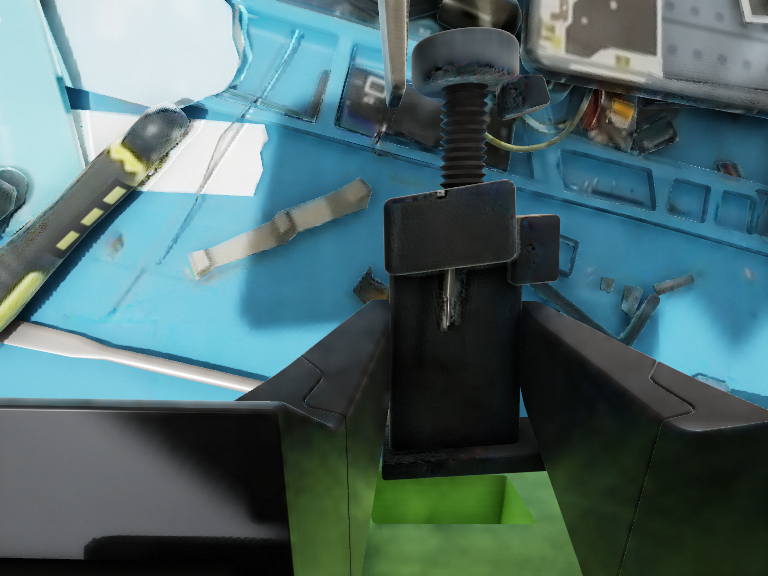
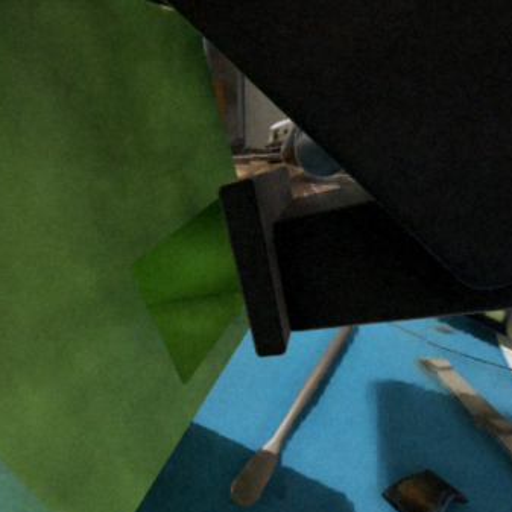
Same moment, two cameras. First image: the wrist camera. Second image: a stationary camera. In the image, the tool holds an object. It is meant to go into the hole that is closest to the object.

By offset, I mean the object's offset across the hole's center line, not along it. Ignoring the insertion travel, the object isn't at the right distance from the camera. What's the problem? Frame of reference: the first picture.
It's too close to the camera.

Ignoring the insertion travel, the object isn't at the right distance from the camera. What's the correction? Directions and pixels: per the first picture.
Move it farther from the camera.

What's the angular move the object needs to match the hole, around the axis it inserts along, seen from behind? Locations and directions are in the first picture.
7 degrees counterclockwise

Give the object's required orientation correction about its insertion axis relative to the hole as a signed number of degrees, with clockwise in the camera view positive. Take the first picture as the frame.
-7°

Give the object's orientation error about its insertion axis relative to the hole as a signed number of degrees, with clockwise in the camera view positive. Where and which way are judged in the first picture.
7°

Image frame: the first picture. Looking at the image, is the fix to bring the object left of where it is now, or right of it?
The fix is to bring it left.

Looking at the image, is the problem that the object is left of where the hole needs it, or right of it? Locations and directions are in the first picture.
It's right of it.

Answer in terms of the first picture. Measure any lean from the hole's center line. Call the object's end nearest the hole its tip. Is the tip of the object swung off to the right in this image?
Yes.

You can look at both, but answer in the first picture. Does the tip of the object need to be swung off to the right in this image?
No.

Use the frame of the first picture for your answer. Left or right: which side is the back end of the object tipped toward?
Left
